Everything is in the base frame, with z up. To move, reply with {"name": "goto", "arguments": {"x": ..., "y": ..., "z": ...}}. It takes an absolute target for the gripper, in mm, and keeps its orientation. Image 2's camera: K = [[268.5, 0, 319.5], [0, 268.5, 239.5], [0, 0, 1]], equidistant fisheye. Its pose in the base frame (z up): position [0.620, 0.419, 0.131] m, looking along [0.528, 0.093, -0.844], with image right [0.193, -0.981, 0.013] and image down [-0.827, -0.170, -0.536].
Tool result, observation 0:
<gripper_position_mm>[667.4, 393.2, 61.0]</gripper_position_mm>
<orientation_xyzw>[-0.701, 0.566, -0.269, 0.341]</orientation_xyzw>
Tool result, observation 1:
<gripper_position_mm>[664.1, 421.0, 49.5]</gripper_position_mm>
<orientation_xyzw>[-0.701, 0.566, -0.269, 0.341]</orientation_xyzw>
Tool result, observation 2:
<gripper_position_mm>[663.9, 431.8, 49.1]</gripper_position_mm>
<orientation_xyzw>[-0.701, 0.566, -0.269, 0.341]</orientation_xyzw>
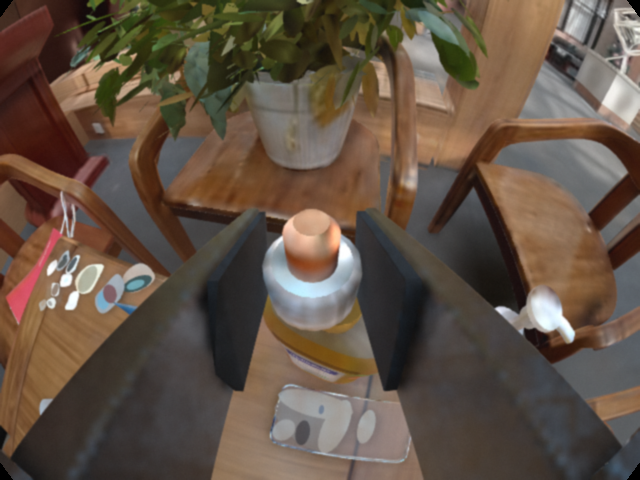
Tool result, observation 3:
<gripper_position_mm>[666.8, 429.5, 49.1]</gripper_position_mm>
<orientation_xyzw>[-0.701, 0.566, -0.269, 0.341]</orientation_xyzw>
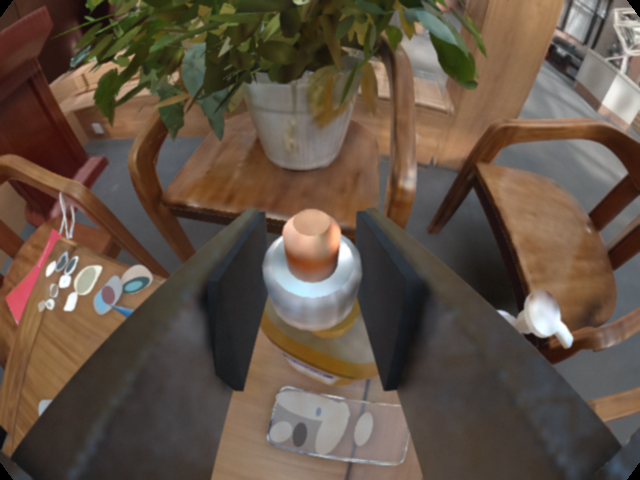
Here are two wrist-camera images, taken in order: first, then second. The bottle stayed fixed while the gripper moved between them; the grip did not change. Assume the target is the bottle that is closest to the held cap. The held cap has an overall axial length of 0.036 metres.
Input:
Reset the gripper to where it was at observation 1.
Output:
{"name": "goto", "arguments": {"x": 664.1, "y": 421.0, "z": 49.5}}
